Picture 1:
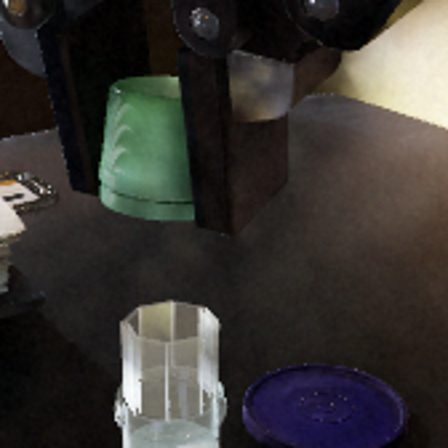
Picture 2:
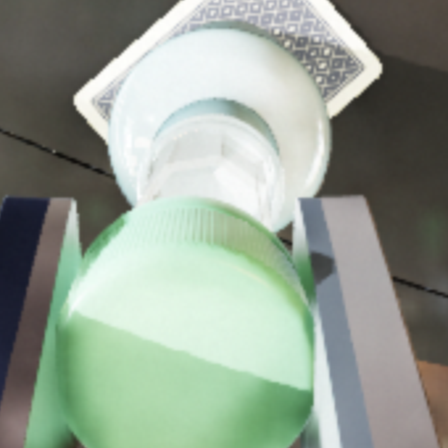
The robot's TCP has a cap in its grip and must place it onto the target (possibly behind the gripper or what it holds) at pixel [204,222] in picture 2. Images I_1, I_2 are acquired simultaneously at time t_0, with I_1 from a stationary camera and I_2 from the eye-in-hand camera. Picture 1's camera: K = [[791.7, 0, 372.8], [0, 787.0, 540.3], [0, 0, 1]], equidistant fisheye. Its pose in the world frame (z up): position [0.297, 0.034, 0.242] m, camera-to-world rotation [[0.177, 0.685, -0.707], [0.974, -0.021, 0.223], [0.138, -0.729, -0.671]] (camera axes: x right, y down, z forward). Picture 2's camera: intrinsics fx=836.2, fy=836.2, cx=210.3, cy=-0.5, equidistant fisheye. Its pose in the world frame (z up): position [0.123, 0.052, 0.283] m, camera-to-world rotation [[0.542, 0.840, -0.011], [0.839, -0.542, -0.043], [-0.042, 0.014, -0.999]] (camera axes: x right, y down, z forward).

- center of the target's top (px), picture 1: [169, 322]
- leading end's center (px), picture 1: [164, 199]
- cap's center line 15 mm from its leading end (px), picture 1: [173, 125]
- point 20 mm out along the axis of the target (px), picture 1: [170, 233]
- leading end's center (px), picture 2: [187, 299]
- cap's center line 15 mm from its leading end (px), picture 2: [186, 346]
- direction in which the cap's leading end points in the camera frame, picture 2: [-0.02, 0.04, 1.00]
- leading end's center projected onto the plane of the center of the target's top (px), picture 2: [200, 231]
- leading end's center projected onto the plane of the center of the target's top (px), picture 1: [163, 324]
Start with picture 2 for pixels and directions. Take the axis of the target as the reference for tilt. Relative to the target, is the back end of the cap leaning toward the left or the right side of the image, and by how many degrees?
Toward the right side, 3 degrees
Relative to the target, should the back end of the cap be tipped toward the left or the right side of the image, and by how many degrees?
Toward the left side, 3 degrees
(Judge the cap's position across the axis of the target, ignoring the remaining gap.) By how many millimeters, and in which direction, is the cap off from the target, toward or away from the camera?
2 mm away from the camera
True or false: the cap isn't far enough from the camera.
False
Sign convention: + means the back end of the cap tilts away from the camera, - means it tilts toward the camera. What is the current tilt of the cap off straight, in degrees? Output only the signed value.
-3
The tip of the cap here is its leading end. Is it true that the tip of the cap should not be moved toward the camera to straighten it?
No
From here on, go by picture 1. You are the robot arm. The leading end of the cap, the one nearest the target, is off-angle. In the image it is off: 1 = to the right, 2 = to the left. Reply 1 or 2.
2
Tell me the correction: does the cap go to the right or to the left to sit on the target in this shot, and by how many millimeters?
To the right, 1 millimeter
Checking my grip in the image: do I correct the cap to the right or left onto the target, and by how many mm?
Right, 1 mm
